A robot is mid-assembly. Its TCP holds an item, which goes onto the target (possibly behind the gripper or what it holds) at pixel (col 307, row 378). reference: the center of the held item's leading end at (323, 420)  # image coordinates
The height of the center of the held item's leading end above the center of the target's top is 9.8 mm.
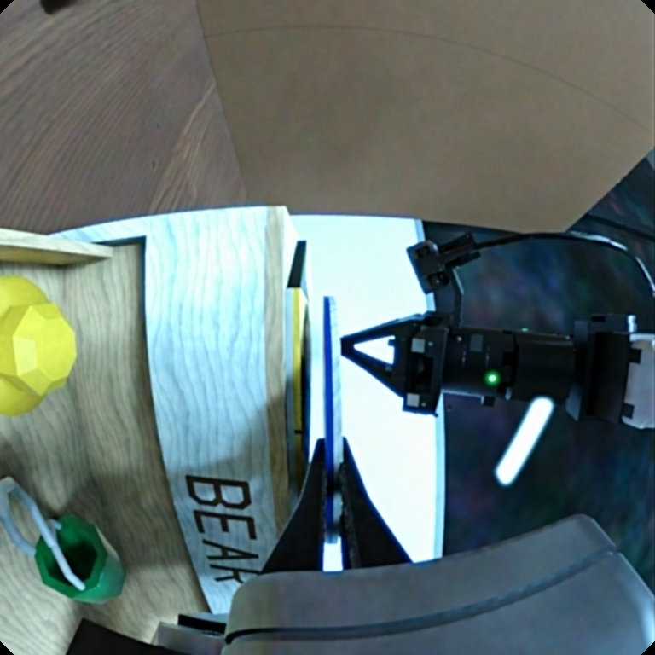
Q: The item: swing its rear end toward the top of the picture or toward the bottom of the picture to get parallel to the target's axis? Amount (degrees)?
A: Down, 0.6°
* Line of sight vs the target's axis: 87.6°
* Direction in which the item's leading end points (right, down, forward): [-1.00, 0.00, -0.02]
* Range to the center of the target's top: 19.7 cm
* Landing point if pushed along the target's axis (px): (306, 419)
